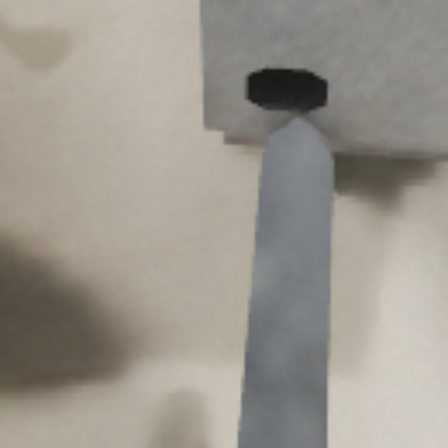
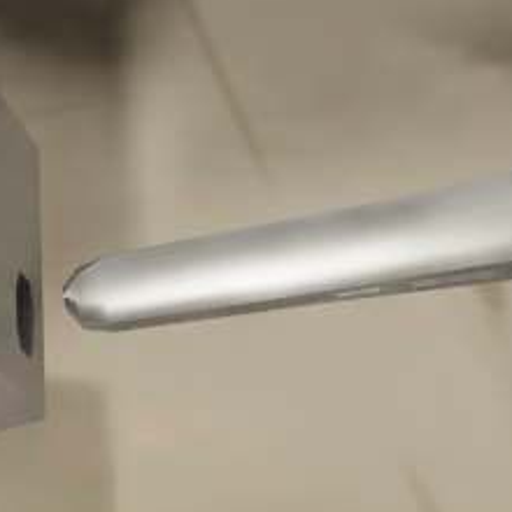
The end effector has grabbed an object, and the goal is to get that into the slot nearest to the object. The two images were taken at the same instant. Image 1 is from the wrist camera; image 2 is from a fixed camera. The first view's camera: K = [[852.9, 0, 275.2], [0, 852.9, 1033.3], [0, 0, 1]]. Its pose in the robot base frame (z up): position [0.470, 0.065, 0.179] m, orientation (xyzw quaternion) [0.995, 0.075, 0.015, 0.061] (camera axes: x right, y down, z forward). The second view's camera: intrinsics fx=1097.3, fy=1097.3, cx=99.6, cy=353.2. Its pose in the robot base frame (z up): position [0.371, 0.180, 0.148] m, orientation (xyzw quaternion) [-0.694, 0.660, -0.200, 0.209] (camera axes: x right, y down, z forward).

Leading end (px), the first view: [299, 133]
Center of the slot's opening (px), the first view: [286, 90]
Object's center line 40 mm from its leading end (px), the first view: [286, 368]
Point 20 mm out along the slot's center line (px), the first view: [281, 173]
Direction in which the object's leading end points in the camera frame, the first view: [0.05, -0.99, 0.09]
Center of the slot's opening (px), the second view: [25, 314]
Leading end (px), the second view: [66, 300]
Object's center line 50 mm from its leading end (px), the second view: [449, 236]
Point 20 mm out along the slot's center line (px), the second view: [165, 270]
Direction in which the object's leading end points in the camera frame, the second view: [-0.98, 0.16, 0.15]
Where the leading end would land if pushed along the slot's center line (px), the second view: [33, 310]
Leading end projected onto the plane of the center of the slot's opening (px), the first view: [300, 113]
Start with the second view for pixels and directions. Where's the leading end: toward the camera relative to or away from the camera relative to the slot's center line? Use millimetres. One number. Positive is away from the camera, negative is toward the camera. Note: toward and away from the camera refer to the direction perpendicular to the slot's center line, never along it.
3.4
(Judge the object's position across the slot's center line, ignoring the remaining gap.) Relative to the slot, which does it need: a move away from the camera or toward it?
toward
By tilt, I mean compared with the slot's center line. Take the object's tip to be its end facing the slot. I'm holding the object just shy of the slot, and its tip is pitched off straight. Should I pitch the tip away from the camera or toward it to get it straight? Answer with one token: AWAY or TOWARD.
AWAY
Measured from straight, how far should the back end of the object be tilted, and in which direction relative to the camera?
9.6°, toward the camera
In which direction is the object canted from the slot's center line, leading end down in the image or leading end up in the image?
Up
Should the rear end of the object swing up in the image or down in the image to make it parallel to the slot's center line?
Up
